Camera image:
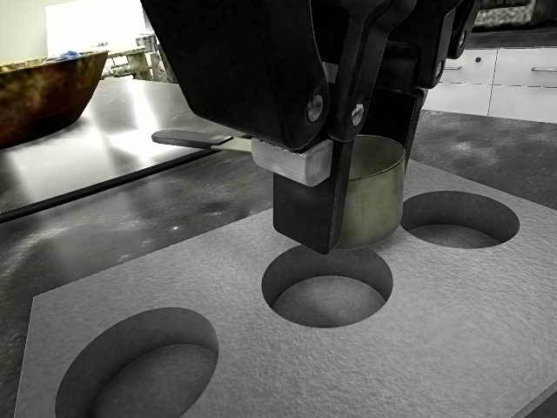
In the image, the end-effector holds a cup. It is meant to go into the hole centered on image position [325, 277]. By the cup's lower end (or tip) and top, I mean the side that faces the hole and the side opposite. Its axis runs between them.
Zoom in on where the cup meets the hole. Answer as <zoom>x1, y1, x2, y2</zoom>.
<zoom>210, 100, 470, 360</zoom>
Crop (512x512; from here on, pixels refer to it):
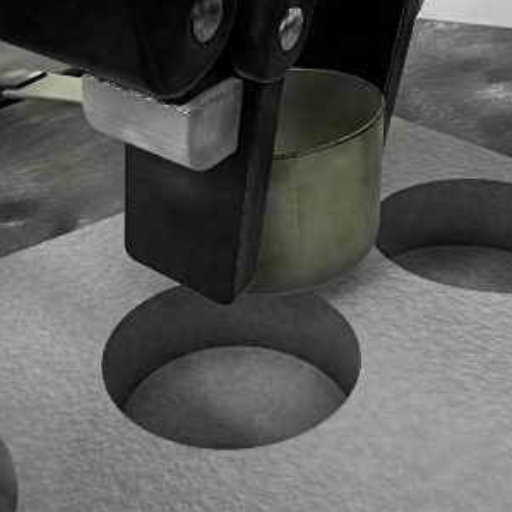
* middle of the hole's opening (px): (227,349)
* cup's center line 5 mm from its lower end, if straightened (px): (266,221)
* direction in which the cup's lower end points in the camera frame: [0.15, 0.87, 0.48]
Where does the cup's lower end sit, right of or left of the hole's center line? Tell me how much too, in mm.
right, 8 mm
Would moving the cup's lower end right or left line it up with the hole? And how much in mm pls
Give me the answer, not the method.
left, 8 mm
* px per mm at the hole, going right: 6.1
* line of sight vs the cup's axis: 58°
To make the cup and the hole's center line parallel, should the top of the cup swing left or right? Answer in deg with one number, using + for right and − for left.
+1
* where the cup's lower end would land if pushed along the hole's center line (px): (268,262)
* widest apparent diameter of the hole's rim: 259 px
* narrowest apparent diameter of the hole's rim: 173 px
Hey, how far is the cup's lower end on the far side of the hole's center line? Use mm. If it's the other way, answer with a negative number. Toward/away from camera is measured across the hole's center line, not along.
+25
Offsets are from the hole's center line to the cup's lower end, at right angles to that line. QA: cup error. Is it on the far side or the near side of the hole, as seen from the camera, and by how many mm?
Far side, 25 mm
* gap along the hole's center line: 4 mm
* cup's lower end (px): (267,244)
